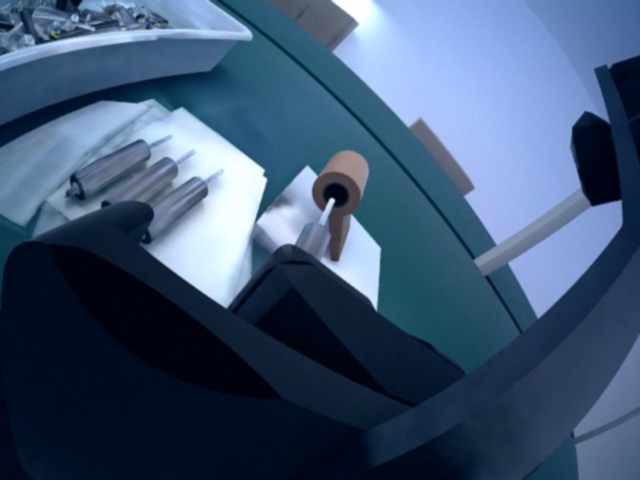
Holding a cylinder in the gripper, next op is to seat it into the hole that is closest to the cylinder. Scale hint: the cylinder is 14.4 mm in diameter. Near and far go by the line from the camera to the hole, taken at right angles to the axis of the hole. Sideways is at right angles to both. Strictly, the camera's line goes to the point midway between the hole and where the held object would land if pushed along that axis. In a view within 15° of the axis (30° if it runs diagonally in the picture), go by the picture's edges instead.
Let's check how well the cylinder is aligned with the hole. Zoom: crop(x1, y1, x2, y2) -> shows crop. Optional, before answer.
crop(240, 110, 400, 270)
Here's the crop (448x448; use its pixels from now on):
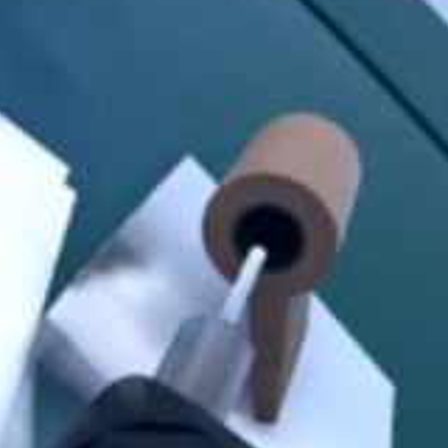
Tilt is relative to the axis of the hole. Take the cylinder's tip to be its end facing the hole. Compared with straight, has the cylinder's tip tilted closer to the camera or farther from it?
Closer to the camera.
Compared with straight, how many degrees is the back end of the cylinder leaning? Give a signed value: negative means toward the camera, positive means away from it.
+14°
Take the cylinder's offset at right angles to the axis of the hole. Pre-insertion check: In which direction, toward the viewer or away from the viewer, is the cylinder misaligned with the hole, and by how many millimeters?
Toward the viewer, 7.9 mm
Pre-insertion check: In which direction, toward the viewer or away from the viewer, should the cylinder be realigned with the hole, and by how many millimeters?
Away from the viewer, 7.9 mm
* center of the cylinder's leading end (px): [259, 251]
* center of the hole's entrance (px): [268, 238]
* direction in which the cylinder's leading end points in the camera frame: [0.32, -0.72, 0.61]
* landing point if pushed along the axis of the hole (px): [279, 210]
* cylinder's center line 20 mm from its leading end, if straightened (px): [235, 299]
